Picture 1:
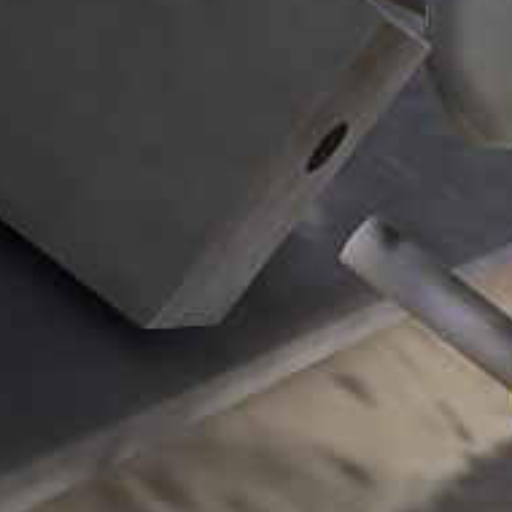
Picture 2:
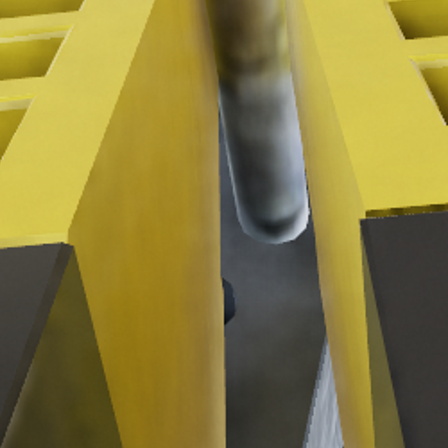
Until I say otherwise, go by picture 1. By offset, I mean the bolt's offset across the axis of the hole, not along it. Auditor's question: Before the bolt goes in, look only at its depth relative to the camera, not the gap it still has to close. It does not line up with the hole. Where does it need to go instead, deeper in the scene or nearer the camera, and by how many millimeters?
Deeper in the scene, 5.9 mm

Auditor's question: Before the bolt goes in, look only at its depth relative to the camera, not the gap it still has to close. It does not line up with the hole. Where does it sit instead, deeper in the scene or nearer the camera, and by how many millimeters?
Nearer the camera, 5.9 mm

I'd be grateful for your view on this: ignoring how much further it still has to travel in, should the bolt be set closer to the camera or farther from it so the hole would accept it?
farther

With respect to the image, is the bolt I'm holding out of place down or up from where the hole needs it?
down

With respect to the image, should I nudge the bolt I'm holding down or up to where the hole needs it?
up
